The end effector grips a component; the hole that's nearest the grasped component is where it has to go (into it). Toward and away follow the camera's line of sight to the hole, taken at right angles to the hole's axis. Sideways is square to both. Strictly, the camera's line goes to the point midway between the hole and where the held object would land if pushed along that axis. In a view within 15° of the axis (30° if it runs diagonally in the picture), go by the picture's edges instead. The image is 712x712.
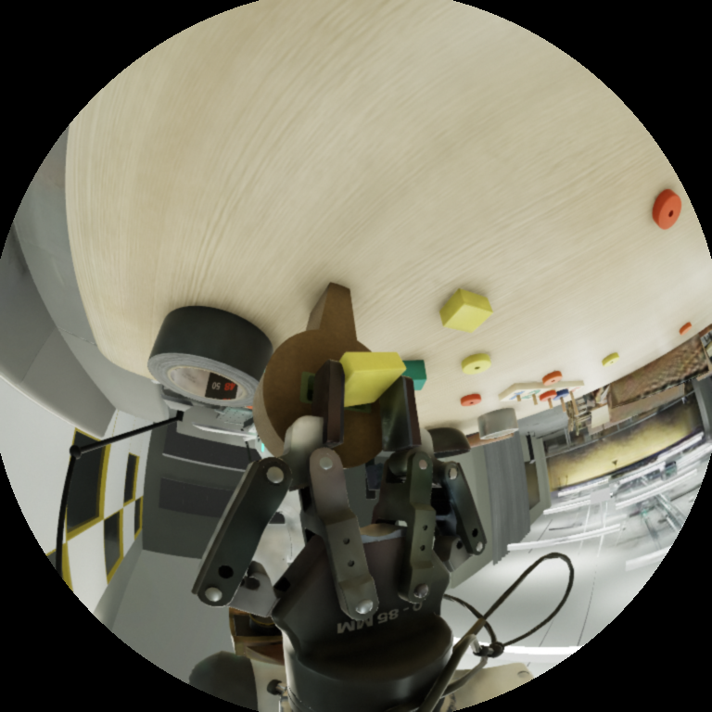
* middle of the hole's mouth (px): (337, 393)
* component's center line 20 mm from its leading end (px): (365, 375)
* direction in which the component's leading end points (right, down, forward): [-0.46, 0.63, 0.63]
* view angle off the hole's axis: 32.4 deg
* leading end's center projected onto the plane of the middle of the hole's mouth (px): (343, 400)
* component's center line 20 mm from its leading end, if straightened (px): (367, 384)

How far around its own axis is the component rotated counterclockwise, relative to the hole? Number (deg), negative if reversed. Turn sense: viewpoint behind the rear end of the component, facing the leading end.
17.5

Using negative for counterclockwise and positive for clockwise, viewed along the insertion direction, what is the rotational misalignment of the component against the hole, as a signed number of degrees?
-17.5°

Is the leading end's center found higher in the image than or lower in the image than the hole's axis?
lower

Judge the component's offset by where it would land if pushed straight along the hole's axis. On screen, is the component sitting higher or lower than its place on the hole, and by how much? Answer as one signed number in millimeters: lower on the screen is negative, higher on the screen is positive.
-4.9 mm

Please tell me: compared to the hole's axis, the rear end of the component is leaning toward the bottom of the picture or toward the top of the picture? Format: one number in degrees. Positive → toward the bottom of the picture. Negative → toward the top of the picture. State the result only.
-10.6

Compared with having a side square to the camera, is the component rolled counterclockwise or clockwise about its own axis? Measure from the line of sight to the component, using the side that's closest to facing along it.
clockwise

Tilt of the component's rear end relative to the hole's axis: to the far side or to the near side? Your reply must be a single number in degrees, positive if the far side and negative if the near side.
8.0

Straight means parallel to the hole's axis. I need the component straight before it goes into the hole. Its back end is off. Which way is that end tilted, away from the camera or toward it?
Away from the camera.

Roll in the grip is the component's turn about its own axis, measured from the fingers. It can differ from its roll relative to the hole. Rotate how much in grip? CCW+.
-17.5°

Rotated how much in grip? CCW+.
+17.5°
